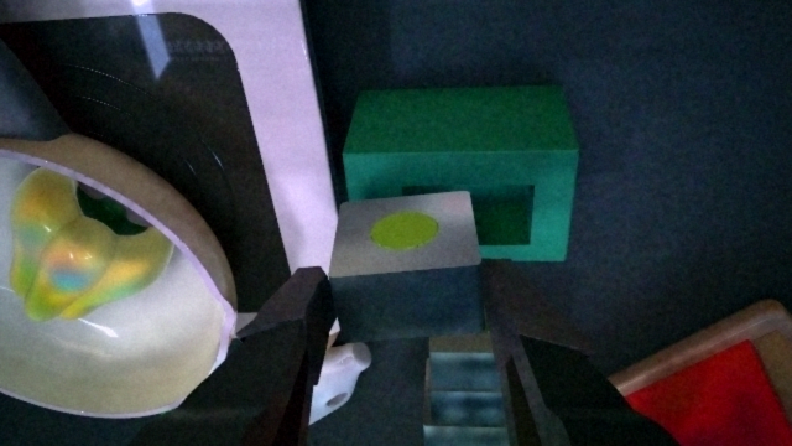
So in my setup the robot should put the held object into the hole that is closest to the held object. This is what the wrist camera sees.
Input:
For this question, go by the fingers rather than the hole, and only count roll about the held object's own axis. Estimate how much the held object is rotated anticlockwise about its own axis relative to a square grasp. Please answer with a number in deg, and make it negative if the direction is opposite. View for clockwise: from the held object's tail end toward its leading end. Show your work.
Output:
Across its leading end, its midline runs from (346, 232) to (471, 221)
Square in the fingers, that would run from (346, 226) to (471, 227)
So it's rolled about 6° anticlockwise
So: 6
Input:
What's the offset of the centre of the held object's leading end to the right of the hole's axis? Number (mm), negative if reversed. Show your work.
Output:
Leading end at (408, 227), hole at (467, 216)
Gap along the axis ≈ 6.6 mm
Pushed straight in, it lands at (410, 213)
Its miss has a component of 57.6 px to the left
Scale that way ≈ 3.26 px/mm
Offset = 57.6 / 3.26 = 17.7 mm
So: -17.7
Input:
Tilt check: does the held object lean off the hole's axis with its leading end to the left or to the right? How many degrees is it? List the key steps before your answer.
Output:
Leading end at (408, 227)
30 mm back along its center line: (408, 288)
If it were straight, that would be at (400, 297)
The difference has a component of 7.7 px to the right
At about 3.82 px/mm, that's 7.7 / 3.82 = 2.0 mm
Its tail end leans asin(2.0 / 30) = 4° that way, so its leading end points to the left
So: 4° left
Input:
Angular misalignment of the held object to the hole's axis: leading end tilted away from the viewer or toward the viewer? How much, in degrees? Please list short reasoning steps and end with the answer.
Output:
Leading end at (408, 227)
30 mm back along its center line: (408, 288)
If it were straight, that would be at (400, 297)
The difference has a component of 9.2 px toward the viewer
At about 2.75 px/mm, that's 9.2 / 2.75 = 3.3 mm
Its tail end leans asin(3.3 / 30) = 6° that way, so its leading end points away from the viewer
So: 6° away
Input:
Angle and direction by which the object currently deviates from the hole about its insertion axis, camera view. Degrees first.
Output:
3° counterclockwise
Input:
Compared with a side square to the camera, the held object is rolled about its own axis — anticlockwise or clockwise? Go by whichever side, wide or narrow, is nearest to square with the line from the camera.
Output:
Anticlockwise
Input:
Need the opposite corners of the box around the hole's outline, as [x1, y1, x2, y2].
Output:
[401, 183, 534, 245]
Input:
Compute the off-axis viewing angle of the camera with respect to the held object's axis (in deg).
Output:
32
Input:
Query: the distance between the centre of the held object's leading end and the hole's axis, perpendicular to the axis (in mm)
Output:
17.7
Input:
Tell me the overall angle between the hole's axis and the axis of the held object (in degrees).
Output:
7
